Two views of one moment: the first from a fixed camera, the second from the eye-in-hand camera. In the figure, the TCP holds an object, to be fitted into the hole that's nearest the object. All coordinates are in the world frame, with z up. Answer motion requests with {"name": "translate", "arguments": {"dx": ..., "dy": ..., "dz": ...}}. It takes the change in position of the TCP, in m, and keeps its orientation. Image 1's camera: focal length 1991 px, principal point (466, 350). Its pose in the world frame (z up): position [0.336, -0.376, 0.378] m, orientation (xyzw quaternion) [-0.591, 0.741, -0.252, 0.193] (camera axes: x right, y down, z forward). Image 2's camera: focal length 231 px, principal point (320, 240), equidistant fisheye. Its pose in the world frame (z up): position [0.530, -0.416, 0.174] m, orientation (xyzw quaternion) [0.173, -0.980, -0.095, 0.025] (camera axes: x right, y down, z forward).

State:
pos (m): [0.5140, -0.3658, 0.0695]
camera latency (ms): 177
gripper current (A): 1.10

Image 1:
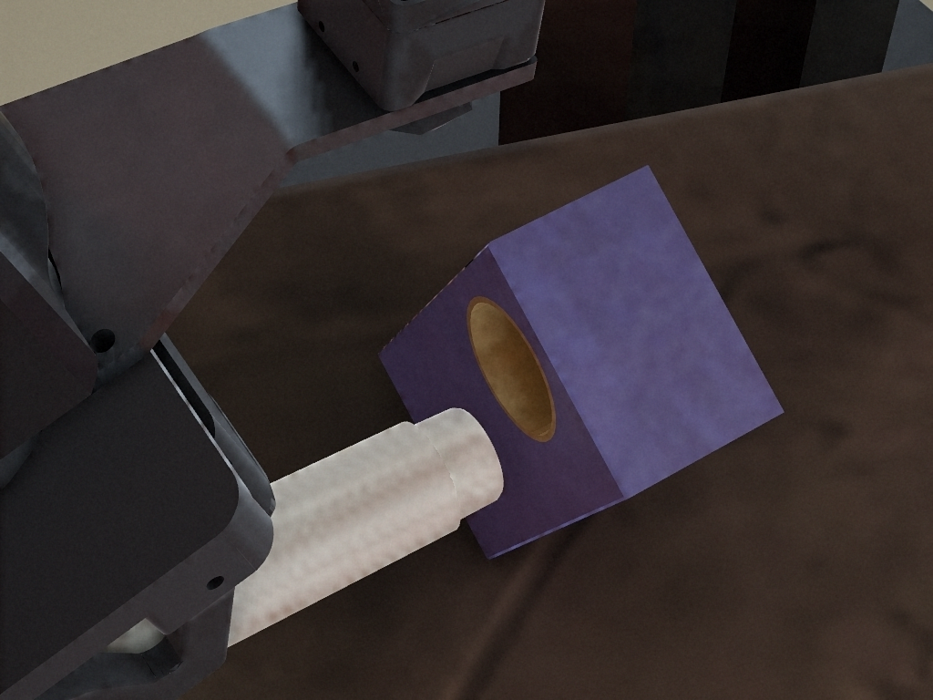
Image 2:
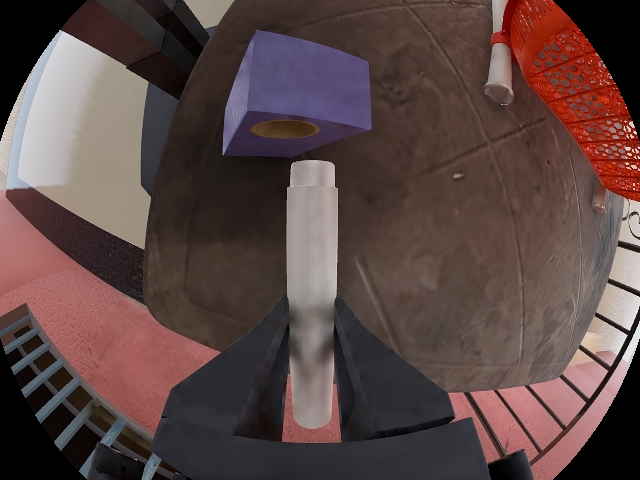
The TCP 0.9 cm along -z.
{"name": "translate", "arguments": {"dx": 0.0000, "dy": 0.0000, "dz": -0.0090}}
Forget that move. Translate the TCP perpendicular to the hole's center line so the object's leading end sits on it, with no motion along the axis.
{"name": "translate", "arguments": {"dx": 0.0118, "dy": 0.0042, "dz": 0.0003}}
